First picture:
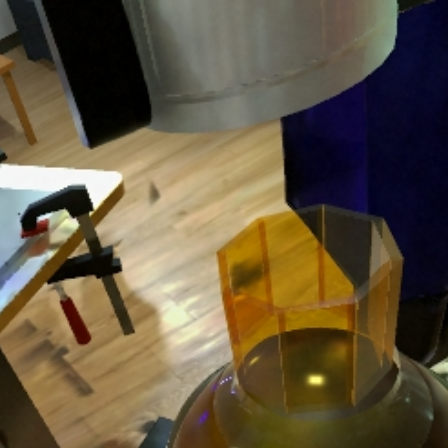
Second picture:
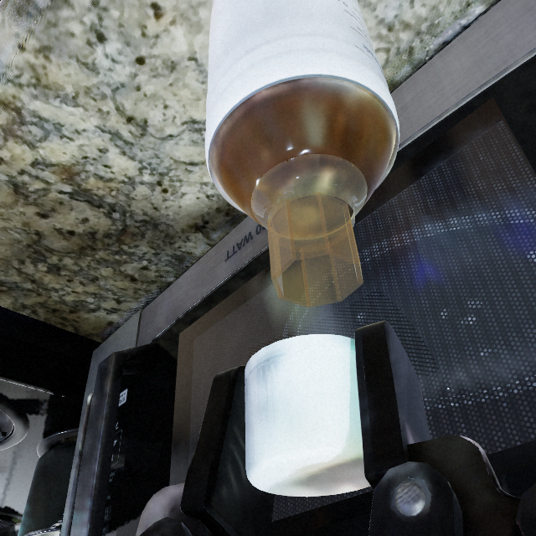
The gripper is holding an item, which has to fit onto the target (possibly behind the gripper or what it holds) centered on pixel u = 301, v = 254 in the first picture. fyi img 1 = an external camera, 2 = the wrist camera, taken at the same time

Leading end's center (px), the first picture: (248, 67)
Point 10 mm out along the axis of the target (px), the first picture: (298, 194)
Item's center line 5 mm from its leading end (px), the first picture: (243, 22)
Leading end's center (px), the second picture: (310, 367)
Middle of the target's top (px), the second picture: (317, 280)
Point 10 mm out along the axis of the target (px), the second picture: (322, 312)
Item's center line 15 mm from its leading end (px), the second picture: (318, 431)
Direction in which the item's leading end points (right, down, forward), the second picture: [-0.06, -0.78, 0.63]
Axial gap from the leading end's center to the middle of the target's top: 27 mm
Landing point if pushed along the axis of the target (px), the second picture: (299, 276)
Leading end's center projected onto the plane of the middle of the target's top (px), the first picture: (266, 247)
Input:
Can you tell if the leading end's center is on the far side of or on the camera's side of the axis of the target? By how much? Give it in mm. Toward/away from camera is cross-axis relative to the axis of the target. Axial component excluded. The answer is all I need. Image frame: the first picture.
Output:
3 mm to the far side
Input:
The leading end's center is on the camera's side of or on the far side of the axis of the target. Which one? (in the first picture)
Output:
Far side
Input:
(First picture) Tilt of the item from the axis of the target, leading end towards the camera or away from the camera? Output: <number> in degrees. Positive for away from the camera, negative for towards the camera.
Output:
-1
